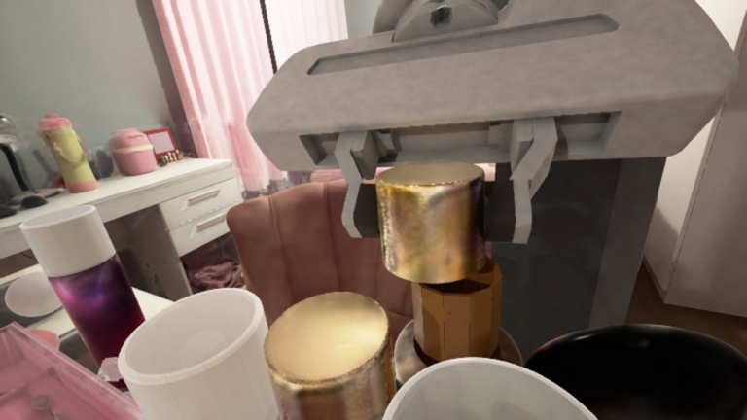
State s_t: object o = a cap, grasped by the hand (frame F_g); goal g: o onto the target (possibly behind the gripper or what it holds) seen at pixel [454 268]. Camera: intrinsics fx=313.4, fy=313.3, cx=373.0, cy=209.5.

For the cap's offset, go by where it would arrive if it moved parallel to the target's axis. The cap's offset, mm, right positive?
-8.5 mm
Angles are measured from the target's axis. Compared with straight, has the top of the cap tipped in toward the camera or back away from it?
It has tipped 3 degrees back away from the camera.
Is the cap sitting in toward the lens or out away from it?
out
